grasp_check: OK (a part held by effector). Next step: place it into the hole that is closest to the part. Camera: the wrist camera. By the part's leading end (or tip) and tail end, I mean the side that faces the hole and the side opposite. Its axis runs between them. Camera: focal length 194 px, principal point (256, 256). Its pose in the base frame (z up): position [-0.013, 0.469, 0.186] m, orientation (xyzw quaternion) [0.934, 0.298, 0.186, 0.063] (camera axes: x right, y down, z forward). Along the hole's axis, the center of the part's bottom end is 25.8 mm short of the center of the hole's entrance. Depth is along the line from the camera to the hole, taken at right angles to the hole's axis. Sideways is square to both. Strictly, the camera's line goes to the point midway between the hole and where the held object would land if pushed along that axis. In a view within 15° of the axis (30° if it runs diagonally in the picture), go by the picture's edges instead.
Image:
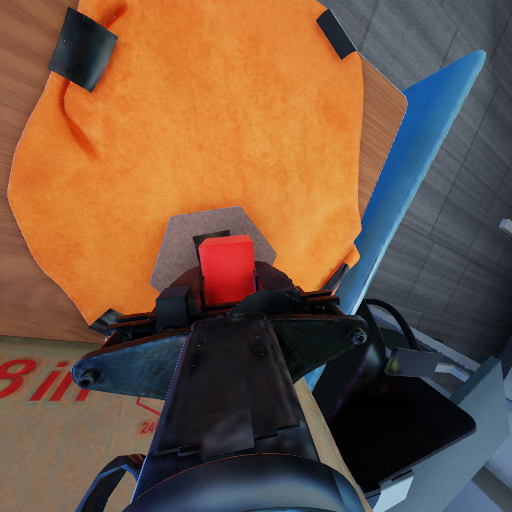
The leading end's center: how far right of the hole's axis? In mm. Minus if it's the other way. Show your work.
Leading end at (231, 276), hole at (218, 267)
Gap along the axis ≈ 25.8 mm
Pushed straight in, it lands at (225, 266)
Its miss has a component of 6.7 px right
Scale that way ≈ 1.22 px/mm
Offset = 6.7 / 1.22 = 5.5 mm
Final answer: +5.5
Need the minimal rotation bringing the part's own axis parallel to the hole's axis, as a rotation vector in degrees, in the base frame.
[-6, 9, 0]
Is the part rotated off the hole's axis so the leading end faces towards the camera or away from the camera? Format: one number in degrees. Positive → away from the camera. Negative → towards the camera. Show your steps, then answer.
Leading end at (231, 276)
20 mm back along its center line: (231, 287)
If it were straight, that would be at (237, 287)
The difference has a component of 2.4 px towards the camera
At about 1.47 px/mm, that's 2.4 / 1.47 = 1.6 mm
Its tail end leans asin(1.6 / 20) = 5° that way, so its leading end points away from the camera
Final answer: +5
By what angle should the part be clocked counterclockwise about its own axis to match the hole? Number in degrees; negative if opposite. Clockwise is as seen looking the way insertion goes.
+4
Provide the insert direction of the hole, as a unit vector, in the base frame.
[0.00, 0.00, -1.00]
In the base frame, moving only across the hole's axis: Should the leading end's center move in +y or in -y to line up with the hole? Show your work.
Move right ≈ -5.5 mm, along [0.48, 0.88, 0.00]
Move away from the camera ≈ -1.9 mm, along [0.88, -0.48, 0.00]
y: -5.5 × 0.88 + -1.9 × -0.48 = -3.9 mm
Final answer: -y
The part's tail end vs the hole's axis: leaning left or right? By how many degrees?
Left, 10 degrees
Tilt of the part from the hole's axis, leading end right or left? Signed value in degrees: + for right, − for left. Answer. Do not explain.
+10
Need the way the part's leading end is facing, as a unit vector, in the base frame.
[0.15, 0.11, -0.98]
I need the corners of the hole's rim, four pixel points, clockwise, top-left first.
(192, 236), (229, 229), (241, 294), (208, 303)
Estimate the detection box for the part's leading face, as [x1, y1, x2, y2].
[205, 234, 254, 315]
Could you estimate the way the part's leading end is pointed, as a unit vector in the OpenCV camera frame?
[-0.12, -0.23, 0.96]
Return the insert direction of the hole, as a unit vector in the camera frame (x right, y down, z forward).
[-0.31, -0.23, 0.92]
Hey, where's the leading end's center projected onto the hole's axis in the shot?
(223, 278)
